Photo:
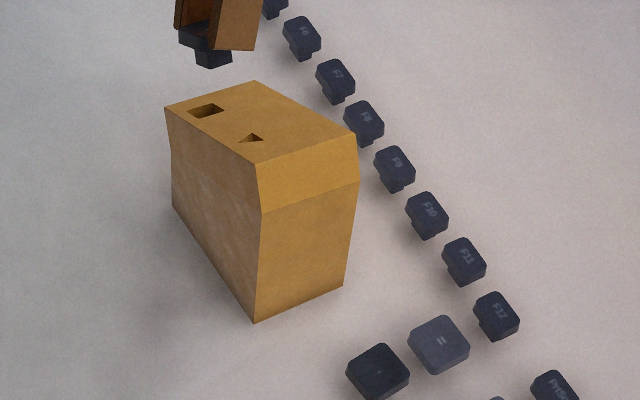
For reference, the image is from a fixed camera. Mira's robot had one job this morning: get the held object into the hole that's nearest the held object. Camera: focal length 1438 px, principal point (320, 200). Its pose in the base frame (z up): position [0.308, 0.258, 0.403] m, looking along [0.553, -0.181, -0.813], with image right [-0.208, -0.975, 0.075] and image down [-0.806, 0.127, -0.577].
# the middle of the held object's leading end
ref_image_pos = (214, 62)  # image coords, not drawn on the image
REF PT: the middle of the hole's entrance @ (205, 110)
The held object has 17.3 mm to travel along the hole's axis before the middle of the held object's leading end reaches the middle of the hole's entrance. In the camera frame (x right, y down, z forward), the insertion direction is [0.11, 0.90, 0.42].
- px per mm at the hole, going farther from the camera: 1.1
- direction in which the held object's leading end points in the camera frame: [0.10, 0.90, 0.42]
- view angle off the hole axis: 69 deg
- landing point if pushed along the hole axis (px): (222, 115)
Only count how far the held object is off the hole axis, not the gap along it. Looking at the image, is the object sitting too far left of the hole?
No
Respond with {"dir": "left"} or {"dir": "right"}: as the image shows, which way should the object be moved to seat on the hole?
{"dir": "left"}
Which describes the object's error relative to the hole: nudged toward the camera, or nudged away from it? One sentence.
It's nudged toward the camera.
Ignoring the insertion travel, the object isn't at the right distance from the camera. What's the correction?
Move it farther from the camera.
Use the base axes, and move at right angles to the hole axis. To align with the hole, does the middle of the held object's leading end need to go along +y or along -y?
+y
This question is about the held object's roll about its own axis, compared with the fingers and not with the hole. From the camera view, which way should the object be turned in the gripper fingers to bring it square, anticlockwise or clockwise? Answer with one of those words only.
clockwise
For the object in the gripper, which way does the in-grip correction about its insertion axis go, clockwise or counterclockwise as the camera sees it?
clockwise
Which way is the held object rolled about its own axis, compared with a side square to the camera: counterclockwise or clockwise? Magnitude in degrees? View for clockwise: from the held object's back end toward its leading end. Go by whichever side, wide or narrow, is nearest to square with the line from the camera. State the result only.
counterclockwise, 30 deg
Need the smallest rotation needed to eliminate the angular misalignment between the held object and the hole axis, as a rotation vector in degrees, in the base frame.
[0, 0, 0]
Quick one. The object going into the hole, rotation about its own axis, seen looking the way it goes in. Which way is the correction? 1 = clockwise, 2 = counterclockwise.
1
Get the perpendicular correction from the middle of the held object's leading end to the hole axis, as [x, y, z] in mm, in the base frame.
[5.5, 4.3, -3.7]
